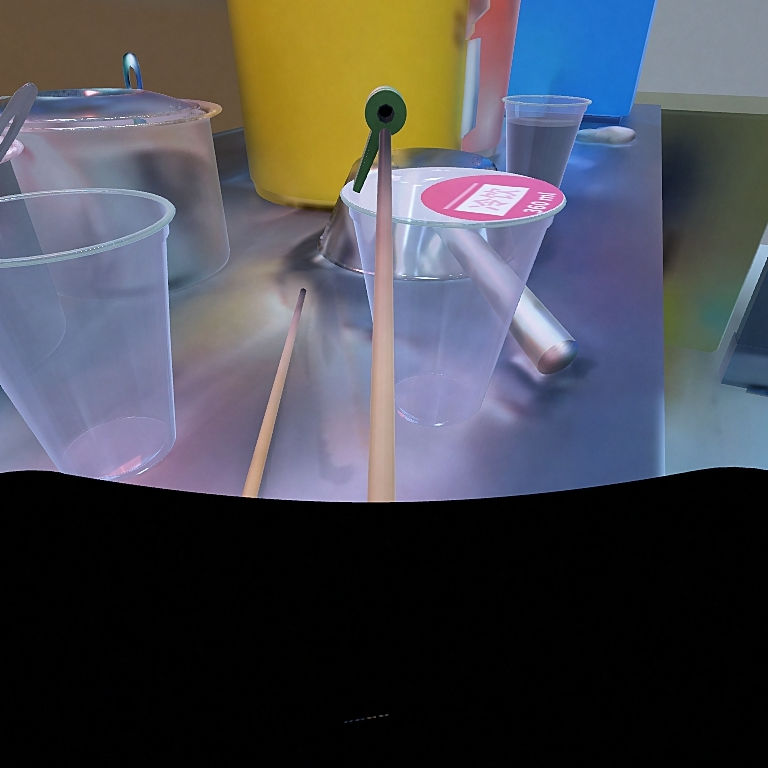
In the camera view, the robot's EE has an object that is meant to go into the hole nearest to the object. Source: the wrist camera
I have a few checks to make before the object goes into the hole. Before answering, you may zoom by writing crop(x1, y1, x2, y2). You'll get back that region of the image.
crop(330, 80, 430, 180)
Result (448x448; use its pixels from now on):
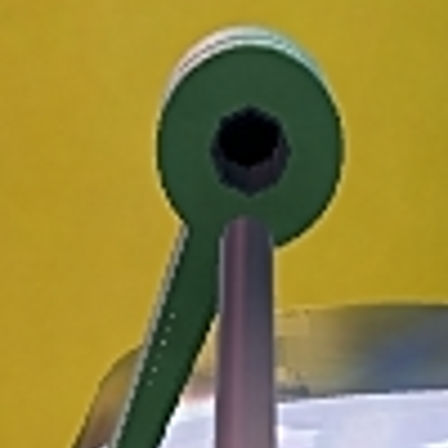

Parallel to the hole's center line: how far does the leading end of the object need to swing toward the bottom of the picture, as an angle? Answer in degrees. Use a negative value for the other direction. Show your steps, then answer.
Leading end at (247, 241)
30 mm back along its center line: (245, 434)
If it were straight, that would be at (251, 304)
The difference has a component of 134.4 px toward the bottom of the picture
At about 13.41 px/mm, that's 134.4 / 13.41 = 10.0 mm
Its rear end leans asin(10.0 / 30) = 19° that way, so its leading end points toward the top of the picture
Final answer: 19

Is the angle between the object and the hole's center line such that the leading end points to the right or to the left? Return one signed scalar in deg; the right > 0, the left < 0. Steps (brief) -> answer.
Leading end at (247, 241)
30 mm back along its center line: (245, 434)
If it were straight, that would be at (251, 304)
The difference has a component of 6.4 px to the left
At about 12.64 px/mm, that's 6.4 / 12.64 = 0.5 mm
Its rear end leans asin(0.5 / 30) = 1° that way, so its leading end points to the right
Final answer: 1

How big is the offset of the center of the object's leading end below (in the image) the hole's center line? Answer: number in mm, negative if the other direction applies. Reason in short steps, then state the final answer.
Leading end at (247, 241), hole at (249, 151)
Gap along the axis ≈ 13.8 mm
Pushed straight in, it lands at (245, 217)
Its miss has a component of 65.8 px toward the bottom of the picture
Scale that way ≈ 11.97 px/mm
Offset = 65.8 / 11.97 = 5.5 mm
Final answer: 5.5
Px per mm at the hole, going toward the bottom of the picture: 12.1
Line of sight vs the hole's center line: 7 deg
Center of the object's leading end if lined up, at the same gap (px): (252, 172)
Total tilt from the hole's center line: 20 deg
